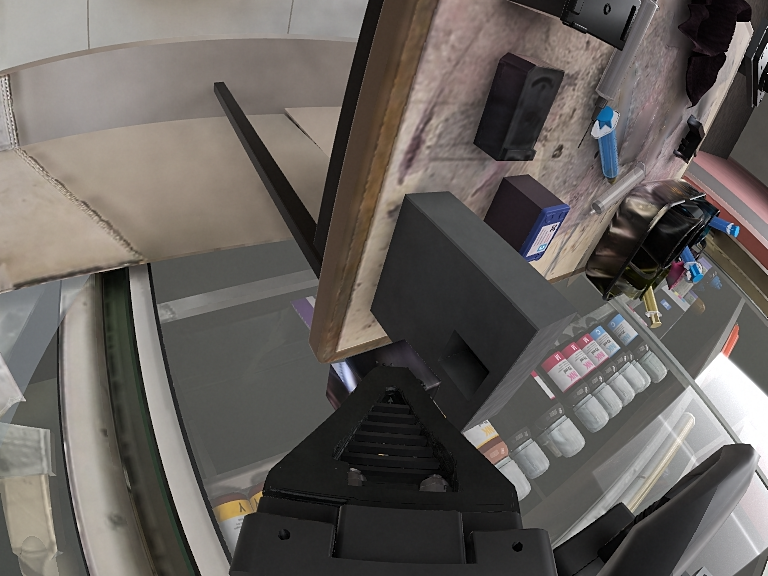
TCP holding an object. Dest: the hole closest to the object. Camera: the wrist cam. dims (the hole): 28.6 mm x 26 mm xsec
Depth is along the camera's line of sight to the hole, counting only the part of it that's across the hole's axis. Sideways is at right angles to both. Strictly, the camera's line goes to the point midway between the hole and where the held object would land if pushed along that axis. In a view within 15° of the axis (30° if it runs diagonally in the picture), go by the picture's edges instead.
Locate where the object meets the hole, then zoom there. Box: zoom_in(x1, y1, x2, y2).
zoom_in(330, 240, 510, 420)
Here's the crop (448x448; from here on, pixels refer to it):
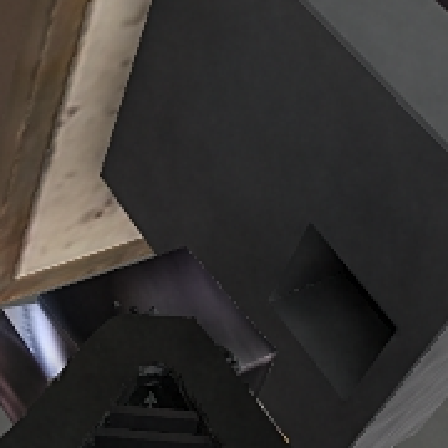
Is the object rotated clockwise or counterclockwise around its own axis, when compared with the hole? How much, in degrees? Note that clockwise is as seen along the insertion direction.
5 degrees counterclockwise
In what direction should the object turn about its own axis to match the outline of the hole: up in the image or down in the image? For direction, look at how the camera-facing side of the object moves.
down
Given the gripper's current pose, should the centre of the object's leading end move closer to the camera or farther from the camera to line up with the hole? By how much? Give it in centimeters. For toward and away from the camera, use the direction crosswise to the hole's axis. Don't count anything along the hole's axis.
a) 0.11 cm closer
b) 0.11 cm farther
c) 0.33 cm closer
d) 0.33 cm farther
d
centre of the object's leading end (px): [213, 341]
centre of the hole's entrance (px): [328, 314]
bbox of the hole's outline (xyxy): [267, 221, 397, 402]
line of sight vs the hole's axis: 52 degrees
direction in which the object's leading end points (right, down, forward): [0.82, -0.19, 0.54]
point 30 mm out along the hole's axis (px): [210, 362]
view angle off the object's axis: 57 degrees
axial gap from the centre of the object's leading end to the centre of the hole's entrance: 2.97 cm
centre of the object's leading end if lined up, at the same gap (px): [211, 362]
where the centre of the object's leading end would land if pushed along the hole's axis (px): [331, 294]
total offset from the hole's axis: 0.48 cm
